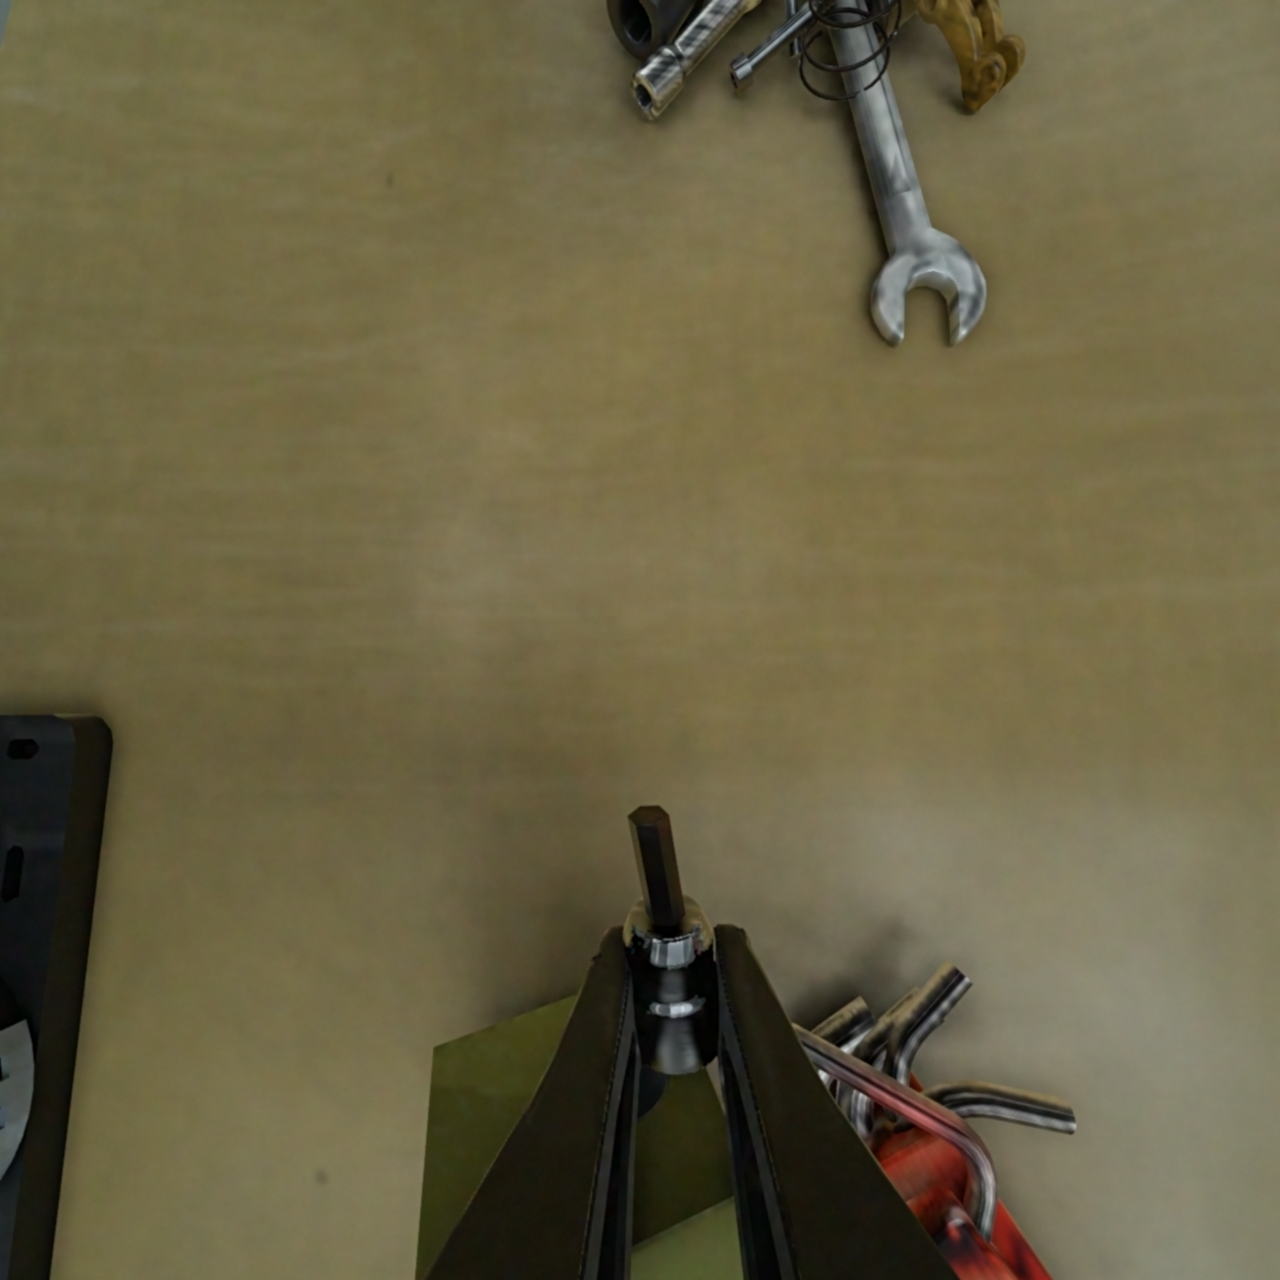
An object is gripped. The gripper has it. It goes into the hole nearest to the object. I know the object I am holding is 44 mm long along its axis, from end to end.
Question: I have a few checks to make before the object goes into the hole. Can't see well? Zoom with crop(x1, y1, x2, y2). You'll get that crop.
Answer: crop(430, 630, 1030, 1230)
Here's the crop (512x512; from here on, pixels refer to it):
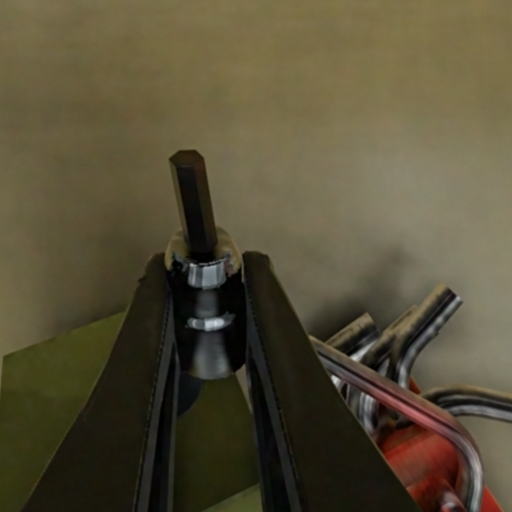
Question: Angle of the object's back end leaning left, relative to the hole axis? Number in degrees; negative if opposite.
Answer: -1
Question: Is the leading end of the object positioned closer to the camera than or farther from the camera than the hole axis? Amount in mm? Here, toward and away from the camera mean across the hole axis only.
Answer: closer, 7.4 mm
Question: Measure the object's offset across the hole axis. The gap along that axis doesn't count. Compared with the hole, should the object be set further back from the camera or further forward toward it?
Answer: Further back
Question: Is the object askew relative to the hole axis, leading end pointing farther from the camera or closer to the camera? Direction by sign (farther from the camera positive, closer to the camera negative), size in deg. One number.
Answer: -1
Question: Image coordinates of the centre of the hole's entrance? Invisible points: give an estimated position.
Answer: (163, 379)
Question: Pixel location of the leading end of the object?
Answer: (209, 343)
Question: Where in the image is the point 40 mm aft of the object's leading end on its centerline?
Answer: (190, 175)
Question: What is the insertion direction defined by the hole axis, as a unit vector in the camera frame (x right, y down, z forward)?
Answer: [0.12, 0.95, 0.30]
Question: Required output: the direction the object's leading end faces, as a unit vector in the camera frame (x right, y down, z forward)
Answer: [0.10, 0.95, 0.29]
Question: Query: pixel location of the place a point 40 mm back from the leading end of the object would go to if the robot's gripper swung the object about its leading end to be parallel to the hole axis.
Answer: (186, 177)
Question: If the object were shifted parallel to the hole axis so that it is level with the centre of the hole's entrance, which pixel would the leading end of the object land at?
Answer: (217, 403)
